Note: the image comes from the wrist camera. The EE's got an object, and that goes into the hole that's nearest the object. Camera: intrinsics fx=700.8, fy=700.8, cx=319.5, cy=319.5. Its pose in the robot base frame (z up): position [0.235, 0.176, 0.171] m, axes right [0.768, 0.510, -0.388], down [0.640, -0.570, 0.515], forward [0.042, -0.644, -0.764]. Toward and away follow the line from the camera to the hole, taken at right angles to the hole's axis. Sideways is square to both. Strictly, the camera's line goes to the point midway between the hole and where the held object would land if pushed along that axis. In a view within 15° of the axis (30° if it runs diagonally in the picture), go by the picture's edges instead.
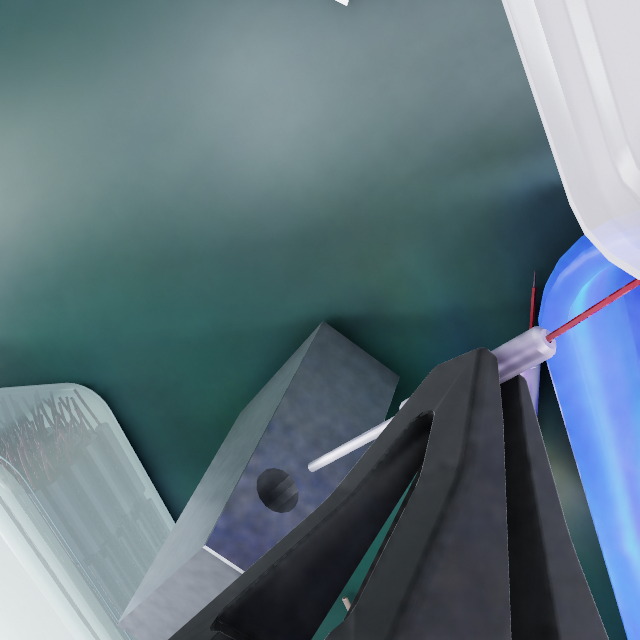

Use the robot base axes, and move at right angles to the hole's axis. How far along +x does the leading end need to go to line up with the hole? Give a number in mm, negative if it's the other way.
-2

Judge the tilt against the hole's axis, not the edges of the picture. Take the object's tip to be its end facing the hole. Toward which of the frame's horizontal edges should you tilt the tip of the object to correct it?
Toward the bottom edge

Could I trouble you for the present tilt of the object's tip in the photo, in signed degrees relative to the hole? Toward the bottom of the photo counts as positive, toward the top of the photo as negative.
-8°

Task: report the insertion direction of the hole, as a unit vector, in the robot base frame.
[0.00, -1.00, 0.00]

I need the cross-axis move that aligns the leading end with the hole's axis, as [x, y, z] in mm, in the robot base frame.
[-2.2, 0.0, 3.9]

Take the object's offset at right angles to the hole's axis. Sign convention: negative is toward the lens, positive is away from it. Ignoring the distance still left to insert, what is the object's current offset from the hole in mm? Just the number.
4

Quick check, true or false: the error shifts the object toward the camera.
False

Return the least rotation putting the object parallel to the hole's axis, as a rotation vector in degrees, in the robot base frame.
[-4, 0, 7]

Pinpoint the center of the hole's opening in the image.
(277, 490)

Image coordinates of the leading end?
(310, 467)

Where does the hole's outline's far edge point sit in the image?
(292, 477)

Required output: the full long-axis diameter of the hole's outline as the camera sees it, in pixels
48

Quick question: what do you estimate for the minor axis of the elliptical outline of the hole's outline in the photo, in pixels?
38

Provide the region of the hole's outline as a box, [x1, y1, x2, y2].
[256, 468, 298, 512]

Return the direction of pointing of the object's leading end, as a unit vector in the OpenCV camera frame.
[-0.57, 0.45, 0.69]

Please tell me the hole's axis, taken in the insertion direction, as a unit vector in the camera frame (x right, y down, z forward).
[-0.51, 0.57, 0.64]

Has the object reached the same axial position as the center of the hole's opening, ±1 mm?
No

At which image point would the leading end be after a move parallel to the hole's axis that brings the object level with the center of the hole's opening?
(291, 484)
